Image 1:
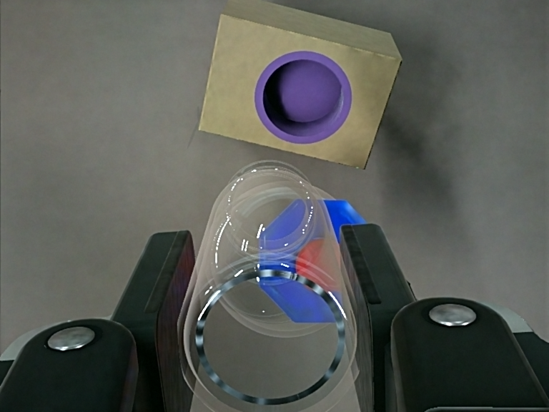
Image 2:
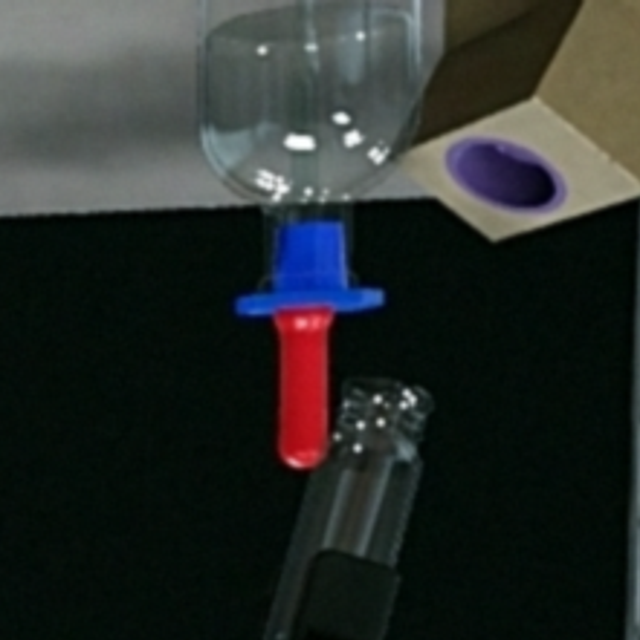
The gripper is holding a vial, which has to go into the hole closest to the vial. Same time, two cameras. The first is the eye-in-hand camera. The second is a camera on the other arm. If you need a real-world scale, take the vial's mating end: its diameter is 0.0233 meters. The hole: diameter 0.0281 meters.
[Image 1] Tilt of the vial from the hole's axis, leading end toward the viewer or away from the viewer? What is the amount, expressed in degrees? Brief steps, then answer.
If it were straight, the vial would be seen about 29° from end-on
It's seen about 16° from end-on
Its rear end leans 29 - 16 = 13° toward the viewer, so its leading end points away from the viewer
Final answer: 13° away
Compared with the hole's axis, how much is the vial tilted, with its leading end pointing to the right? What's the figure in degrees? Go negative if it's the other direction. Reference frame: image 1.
-2
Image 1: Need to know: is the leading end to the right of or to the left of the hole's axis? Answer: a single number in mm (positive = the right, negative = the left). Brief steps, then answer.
Leading end at (269, 204), hole at (302, 99)
Gap along the axis ≈ 72.6 mm
Pushed straight in, it lands at (280, 104)
Its miss has a component of 22.2 px to the left
Scale that way ≈ 2.87 px/mm
Offset = 22.2 / 2.87 = 7.7 mm
Final answer: -7.7
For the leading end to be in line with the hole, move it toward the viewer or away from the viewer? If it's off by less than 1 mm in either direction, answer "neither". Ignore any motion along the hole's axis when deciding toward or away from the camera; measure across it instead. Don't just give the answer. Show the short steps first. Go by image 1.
Image 1: leading end at (269, 204), hole at (302, 99)
Image 2: leading end at (388, 391), hole at (504, 176)
Let g be the gap along the axis, d the offset away from image 1's camera, and s the offset to the right in image 1
s ≈ -7.7 mm
In image 1 it looks 26.1 mm out along the axis: 0.33 g + 0.94 d + 0.05 s = 26.1
In image 2 it looks 59.1 mm out along the axis: 0.87 g - 0.14 d + 0.47 s = 59.1
Solving: g = 72.5 mm, d = 2.7 mm
Final answer: Toward
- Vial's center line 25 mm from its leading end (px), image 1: (269, 237)
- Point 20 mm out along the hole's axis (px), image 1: (302, 120)
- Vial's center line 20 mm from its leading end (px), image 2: (367, 463)
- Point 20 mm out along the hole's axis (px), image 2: (471, 237)
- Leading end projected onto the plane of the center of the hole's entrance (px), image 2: (512, 162)
